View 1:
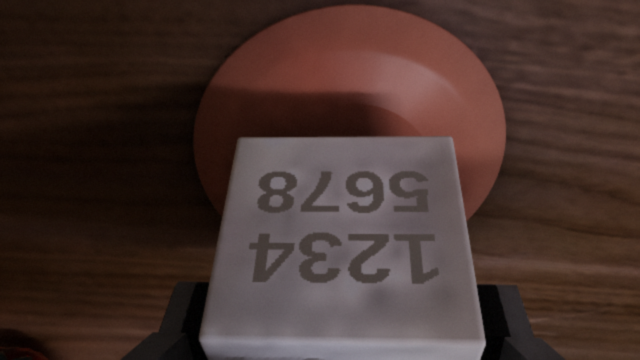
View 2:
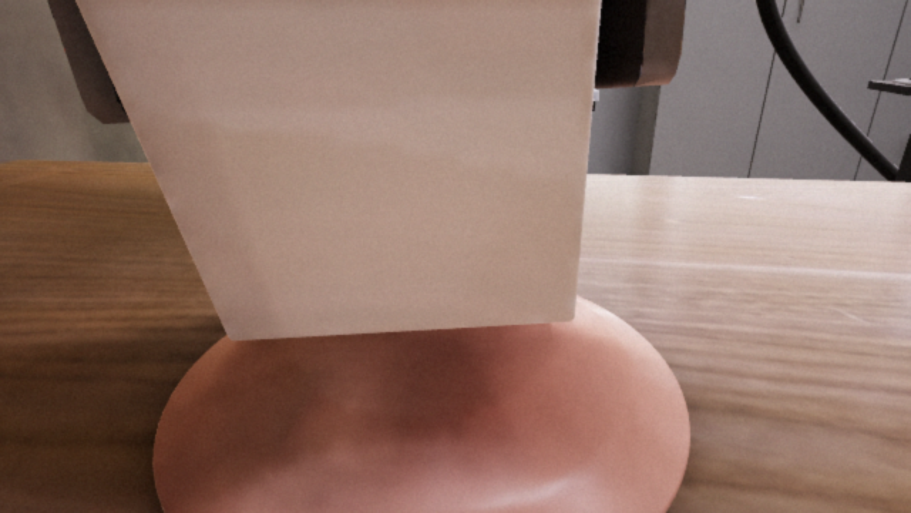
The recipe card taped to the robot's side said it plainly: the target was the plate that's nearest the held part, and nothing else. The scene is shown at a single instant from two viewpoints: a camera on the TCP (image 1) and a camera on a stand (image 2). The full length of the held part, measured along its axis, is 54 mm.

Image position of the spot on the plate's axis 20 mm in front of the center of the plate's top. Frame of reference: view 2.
[421, 236]
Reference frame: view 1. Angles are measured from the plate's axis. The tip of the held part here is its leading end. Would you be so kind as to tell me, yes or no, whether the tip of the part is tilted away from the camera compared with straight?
No
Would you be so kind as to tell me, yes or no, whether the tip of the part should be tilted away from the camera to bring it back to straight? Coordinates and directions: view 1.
Yes
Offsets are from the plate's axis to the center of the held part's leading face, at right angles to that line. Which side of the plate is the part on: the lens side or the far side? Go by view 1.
the lens side
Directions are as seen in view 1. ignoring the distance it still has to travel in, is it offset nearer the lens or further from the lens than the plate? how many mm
nearer the lens, 4.1 mm
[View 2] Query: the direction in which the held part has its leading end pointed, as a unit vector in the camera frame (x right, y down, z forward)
[0.07, 0.81, 0.58]
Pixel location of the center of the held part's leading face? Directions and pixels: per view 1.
[345, 202]
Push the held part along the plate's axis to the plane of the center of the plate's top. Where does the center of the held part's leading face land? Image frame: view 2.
[415, 320]
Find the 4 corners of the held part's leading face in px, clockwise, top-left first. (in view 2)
[306, 181], [531, 166], [576, 324], [228, 344]
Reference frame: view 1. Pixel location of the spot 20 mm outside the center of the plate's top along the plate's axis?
[354, 217]
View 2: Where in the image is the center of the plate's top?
[425, 330]
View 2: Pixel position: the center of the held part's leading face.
[410, 237]
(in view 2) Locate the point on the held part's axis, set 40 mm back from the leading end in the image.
[377, 8]
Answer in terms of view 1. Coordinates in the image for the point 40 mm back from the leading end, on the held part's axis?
[343, 337]
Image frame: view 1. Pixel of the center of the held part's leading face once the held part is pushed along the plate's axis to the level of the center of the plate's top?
[342, 165]
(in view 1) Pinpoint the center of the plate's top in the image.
[350, 175]
